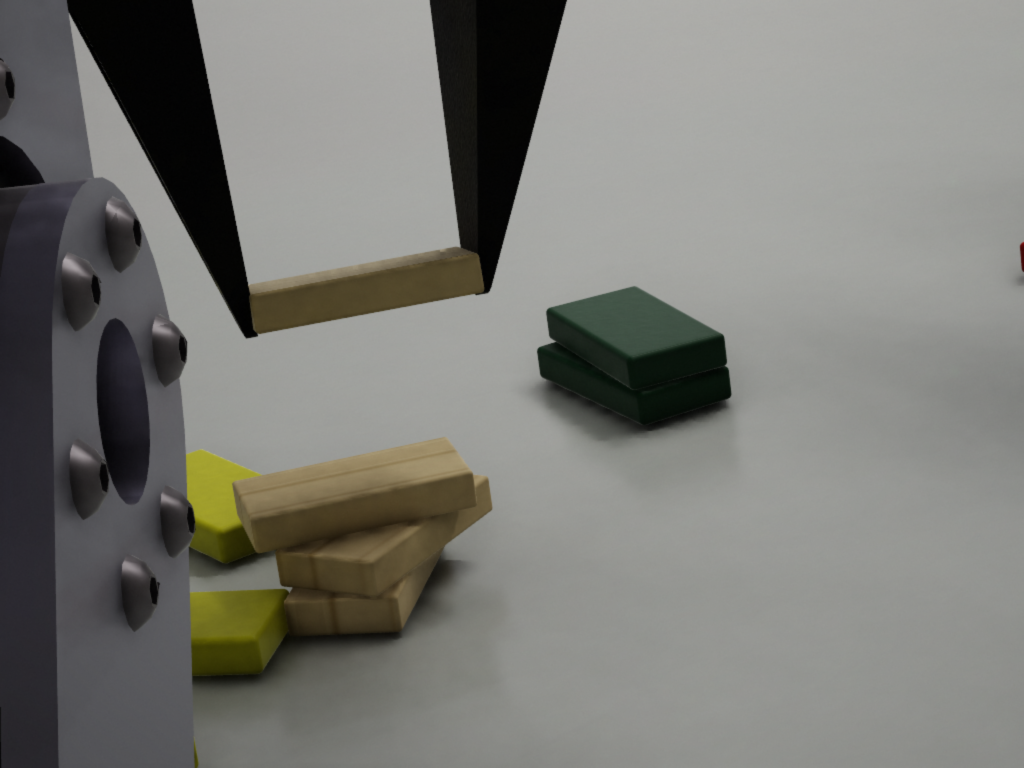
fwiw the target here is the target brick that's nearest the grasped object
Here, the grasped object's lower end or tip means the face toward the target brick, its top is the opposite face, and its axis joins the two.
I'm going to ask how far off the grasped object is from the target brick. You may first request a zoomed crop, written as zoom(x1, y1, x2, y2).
zoom(60, 150, 670, 760)
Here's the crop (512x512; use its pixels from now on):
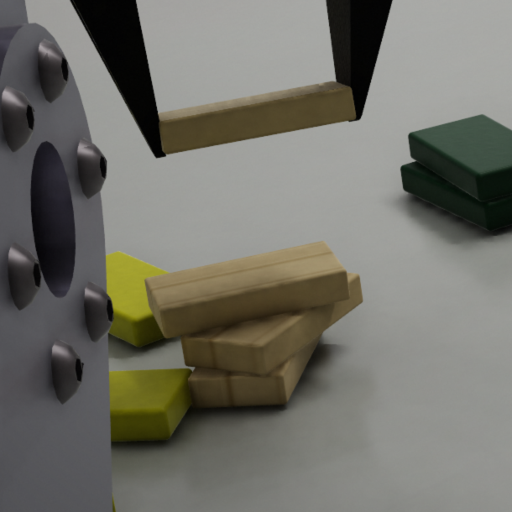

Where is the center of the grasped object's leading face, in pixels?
[254, 133]

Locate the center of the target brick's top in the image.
[244, 273]

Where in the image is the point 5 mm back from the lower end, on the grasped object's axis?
[250, 109]

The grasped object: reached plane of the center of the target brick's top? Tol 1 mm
No

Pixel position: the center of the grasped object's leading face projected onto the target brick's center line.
[222, 137]

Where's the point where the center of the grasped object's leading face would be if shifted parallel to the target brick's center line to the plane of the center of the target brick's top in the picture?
[275, 269]

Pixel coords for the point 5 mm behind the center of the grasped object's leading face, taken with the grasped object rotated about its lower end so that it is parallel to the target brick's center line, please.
[251, 110]

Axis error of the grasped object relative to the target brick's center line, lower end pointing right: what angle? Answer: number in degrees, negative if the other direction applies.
+1

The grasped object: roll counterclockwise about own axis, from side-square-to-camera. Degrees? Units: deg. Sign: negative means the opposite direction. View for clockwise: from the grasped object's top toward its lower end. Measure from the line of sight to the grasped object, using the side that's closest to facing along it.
+7

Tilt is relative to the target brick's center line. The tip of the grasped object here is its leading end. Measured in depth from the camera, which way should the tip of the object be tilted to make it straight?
Away from the camera

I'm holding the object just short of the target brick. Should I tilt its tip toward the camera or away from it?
Away from the camera.
